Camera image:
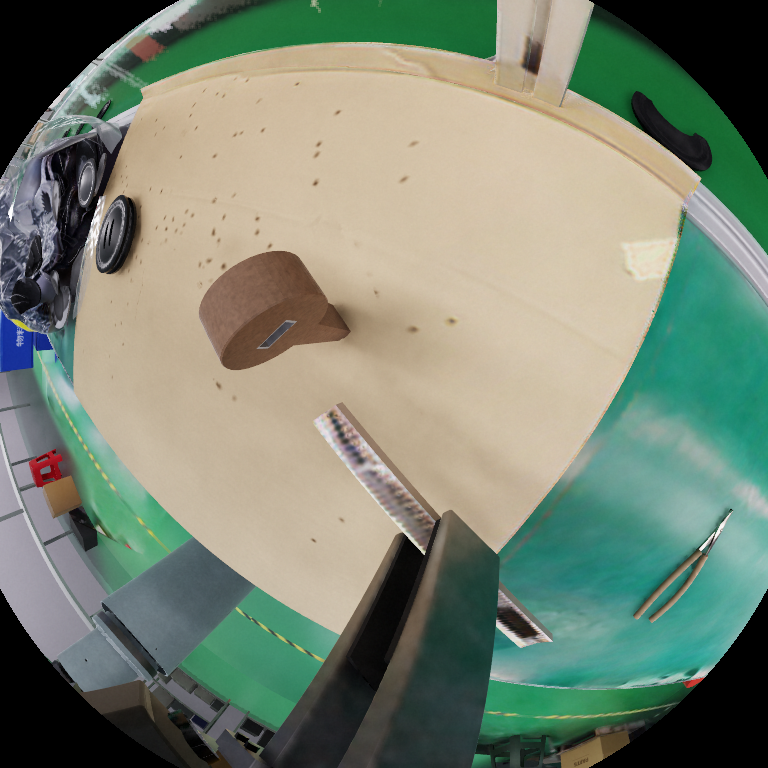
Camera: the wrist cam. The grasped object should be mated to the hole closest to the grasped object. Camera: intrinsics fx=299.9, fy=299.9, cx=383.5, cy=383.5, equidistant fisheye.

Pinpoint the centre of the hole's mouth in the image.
[276, 334]

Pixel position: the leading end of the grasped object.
[325, 410]

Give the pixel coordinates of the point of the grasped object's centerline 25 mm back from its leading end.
[371, 468]

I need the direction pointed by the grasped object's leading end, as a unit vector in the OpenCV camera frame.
[-0.63, -0.77, 0.09]

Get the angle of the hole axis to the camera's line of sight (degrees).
69°

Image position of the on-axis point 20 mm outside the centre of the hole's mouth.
[306, 383]

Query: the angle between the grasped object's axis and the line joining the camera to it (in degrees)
82°

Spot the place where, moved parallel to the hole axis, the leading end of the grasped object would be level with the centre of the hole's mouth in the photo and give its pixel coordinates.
[279, 338]

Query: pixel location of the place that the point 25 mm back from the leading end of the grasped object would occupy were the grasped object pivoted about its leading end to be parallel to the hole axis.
[366, 470]

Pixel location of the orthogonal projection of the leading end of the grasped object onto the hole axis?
[323, 409]

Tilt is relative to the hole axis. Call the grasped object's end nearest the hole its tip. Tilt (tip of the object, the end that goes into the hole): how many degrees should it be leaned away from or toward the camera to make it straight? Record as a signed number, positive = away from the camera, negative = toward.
-4°

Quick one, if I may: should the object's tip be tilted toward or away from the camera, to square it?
Toward

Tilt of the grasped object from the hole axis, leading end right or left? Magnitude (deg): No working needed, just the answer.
Left, 4°

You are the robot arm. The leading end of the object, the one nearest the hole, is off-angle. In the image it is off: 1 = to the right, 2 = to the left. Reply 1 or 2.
2

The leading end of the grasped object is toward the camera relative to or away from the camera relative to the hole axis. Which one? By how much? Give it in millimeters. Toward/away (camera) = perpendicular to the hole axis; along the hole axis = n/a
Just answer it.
Away, 4.4 mm

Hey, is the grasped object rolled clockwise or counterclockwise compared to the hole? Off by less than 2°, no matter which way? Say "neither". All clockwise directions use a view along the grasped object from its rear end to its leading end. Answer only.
Counterclockwise
